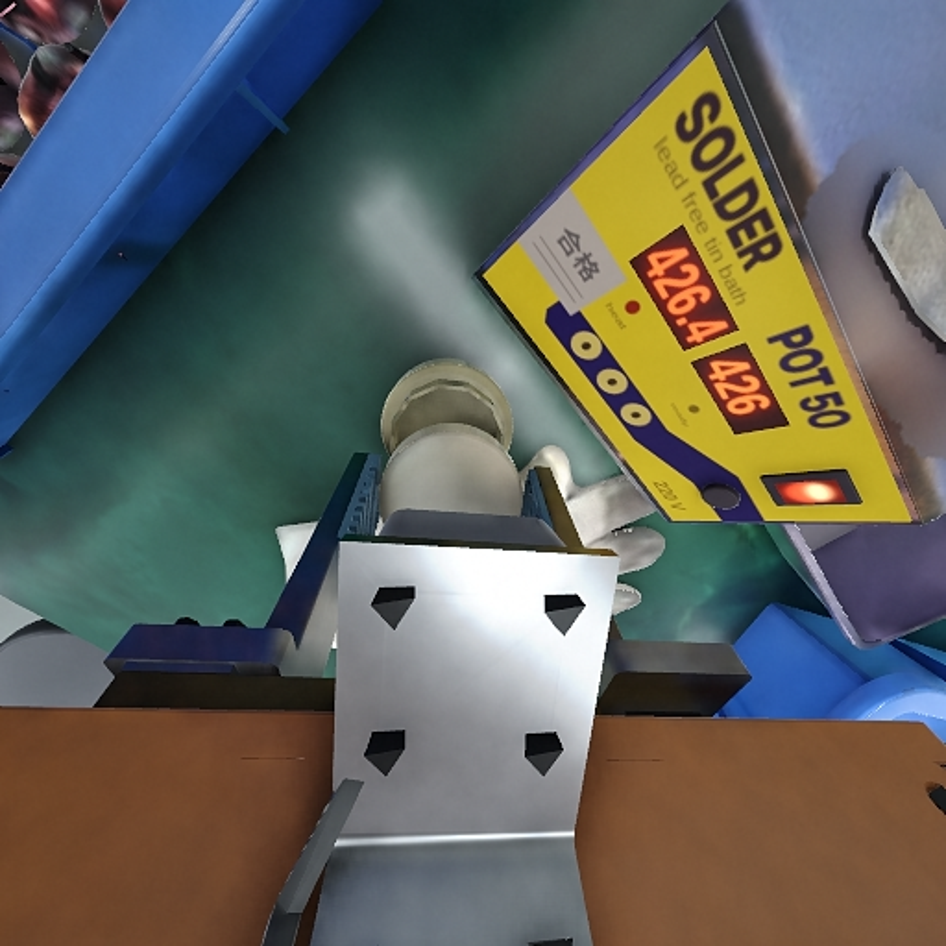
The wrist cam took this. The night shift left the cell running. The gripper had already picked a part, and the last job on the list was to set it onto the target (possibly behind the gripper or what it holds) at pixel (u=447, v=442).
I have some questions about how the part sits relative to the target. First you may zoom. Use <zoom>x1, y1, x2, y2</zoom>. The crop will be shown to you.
<zoom>340, 290, 590, 540</zoom>
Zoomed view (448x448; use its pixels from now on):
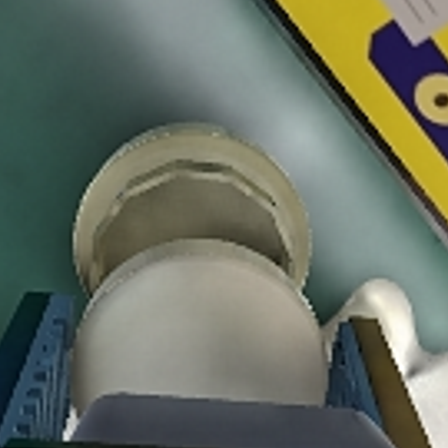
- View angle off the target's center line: 19 deg
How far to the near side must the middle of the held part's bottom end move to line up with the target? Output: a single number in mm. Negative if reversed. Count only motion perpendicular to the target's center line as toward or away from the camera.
16.0
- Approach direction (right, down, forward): [-0.06, -0.40, 0.91]
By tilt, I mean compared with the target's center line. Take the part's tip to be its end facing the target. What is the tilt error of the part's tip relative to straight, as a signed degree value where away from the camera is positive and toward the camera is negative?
+6°
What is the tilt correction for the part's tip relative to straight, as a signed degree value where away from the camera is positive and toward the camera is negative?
-6°
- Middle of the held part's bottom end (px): (199, 355)
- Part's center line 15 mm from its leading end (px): (200, 382)
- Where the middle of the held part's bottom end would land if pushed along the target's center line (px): (199, 339)
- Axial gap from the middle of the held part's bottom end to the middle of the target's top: 8.7 mm
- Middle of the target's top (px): (193, 273)
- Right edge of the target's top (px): (296, 274)
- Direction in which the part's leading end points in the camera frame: [-0.07, -0.31, 0.95]
